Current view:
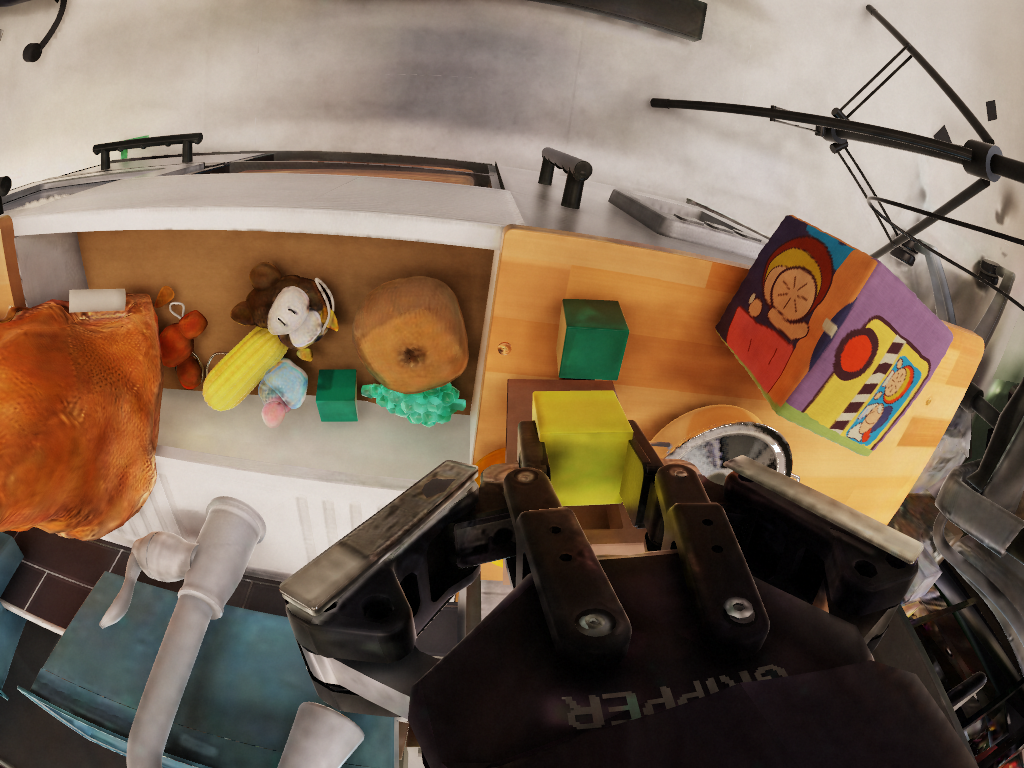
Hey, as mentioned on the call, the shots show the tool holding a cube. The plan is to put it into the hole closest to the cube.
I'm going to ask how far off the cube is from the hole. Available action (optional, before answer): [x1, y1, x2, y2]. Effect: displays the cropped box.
[480, 390, 700, 610]
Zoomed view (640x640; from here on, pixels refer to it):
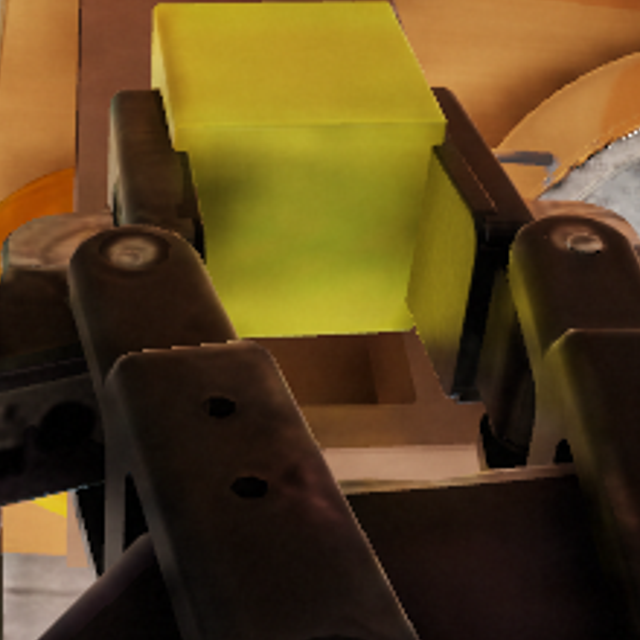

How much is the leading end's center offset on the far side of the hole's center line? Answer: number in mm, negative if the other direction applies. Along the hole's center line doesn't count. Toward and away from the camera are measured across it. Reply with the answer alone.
-0.1

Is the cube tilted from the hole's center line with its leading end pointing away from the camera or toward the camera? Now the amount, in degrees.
Toward, 4°

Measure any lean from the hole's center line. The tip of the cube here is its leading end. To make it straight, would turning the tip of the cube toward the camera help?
No

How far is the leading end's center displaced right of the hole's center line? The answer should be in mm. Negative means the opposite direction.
0.3

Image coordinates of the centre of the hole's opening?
(265, 310)

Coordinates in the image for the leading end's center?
(273, 264)

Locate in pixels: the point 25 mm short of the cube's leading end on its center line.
(289, 91)

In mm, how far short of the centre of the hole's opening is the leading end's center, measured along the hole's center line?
8.1 mm

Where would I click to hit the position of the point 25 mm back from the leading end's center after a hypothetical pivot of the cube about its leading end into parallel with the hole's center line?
(293, 100)

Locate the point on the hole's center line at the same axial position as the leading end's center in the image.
(271, 263)

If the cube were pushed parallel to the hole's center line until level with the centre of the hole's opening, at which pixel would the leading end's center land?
(267, 311)

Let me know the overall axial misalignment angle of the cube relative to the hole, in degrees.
4°
